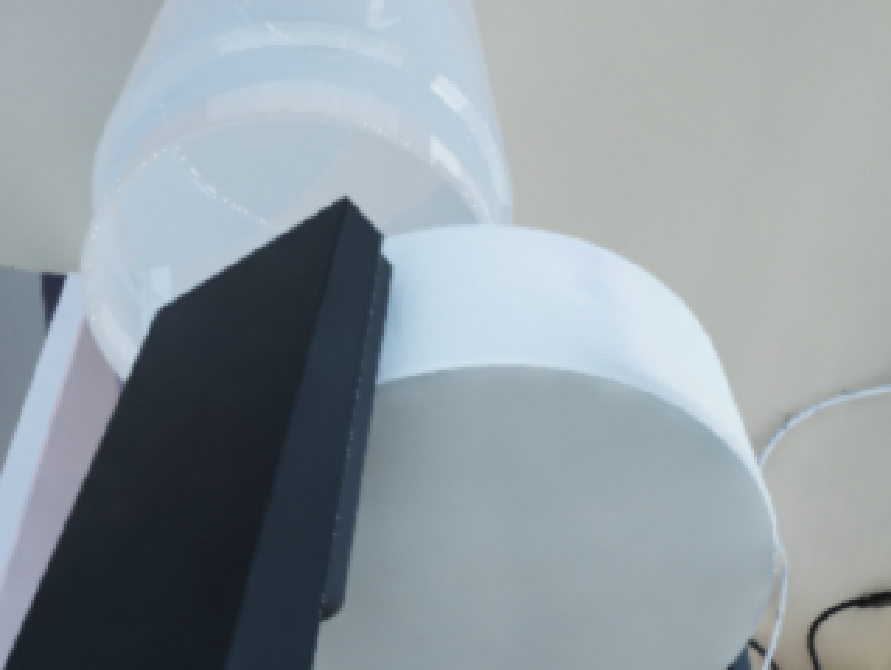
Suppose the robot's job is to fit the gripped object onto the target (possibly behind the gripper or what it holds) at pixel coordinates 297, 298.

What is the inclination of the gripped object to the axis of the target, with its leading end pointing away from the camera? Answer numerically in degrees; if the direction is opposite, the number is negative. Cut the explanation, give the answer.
1

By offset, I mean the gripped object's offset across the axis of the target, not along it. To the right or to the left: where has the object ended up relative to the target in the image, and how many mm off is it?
To the right, 25 mm
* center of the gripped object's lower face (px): (469, 444)
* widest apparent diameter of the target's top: 425 px
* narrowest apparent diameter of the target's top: 342 px
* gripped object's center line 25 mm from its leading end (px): (483, 590)
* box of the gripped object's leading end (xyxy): [205, 223, 726, 619]
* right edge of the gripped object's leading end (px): (723, 442)
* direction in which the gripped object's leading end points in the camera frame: [-0.08, -0.54, 0.84]
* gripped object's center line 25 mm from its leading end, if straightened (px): (482, 591)
